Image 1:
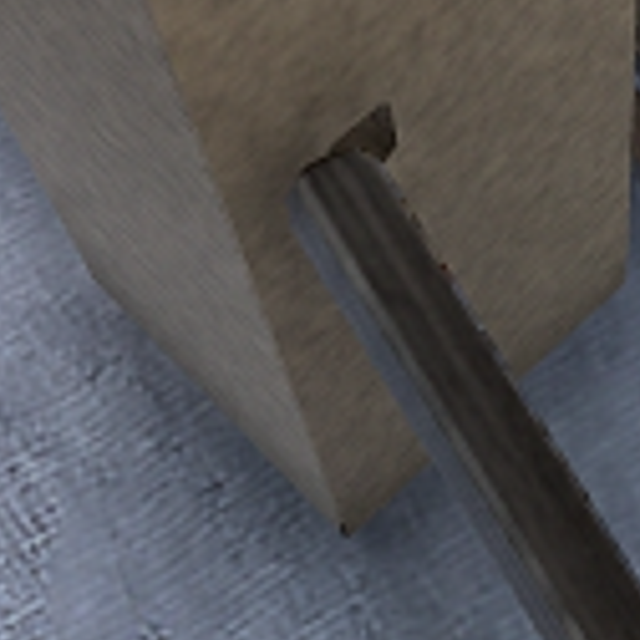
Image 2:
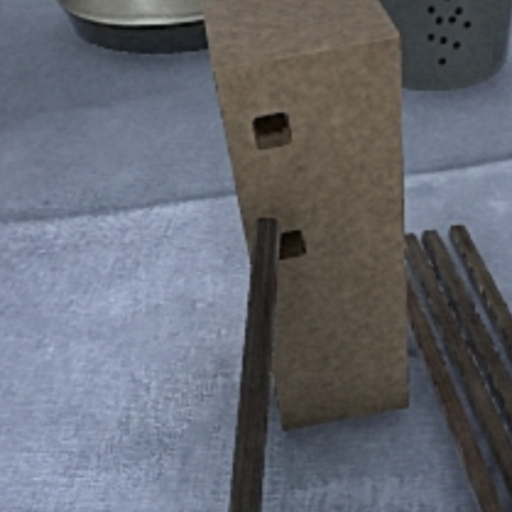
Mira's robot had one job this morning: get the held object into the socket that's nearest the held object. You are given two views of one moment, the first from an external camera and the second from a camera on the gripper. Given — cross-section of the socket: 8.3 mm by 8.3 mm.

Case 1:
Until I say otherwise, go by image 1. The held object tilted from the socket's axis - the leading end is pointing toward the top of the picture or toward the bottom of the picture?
up
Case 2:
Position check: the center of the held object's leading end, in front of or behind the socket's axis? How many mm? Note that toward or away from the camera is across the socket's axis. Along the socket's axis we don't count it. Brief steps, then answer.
Image 1: leading end at (318, 165), socket at (351, 159)
Image 2: leading end at (268, 223), socket at (289, 245)
Let g be the gap along the axis, d the offset away from image 1's camera, and s the offset downward in image 1
s ≈ 1.9 mm
In image 1 it looks -1.3 mm out along the axis: 0.92 g + 0.4 d = -1.3
In image 2 it looks -6.3 mm out along the axis: 0.59 g + 0.8 d + 0.14 s = -6.3
Solving: g = 3.2 mm, d = -10.5 mm
So: in front, 10.5 mm
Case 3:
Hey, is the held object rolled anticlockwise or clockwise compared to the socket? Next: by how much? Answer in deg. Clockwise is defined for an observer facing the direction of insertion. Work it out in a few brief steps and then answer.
Across its leading end, its midline runs from (281, 184) to (355, 147)
Matched to the socket, that would run from (280, 186) to (355, 145)
So it's rolled about 10° clockwise
So: clockwise, 10°
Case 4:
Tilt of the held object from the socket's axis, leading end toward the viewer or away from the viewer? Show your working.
If it were straight, the held object would be seen about 66° from end-on
It's seen about 76° from end-on
Its back end leans 76 - 66 = 10° away from the viewer, so its leading end points toward the viewer
So: toward
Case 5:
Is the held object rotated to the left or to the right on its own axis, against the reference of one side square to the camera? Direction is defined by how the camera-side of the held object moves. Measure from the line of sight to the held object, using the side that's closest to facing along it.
right
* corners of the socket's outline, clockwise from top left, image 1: (300, 170), (389, 95), (398, 149), (315, 221)
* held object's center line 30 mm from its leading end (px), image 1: (555, 552)
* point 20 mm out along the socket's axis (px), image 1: (546, 343)
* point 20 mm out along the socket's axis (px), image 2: (301, 294)
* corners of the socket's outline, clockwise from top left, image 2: (270, 234), (303, 228), (306, 255), (275, 261)
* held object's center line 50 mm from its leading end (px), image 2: (253, 402)
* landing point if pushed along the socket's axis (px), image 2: (266, 216)
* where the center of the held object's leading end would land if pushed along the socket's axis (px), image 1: (287, 136)
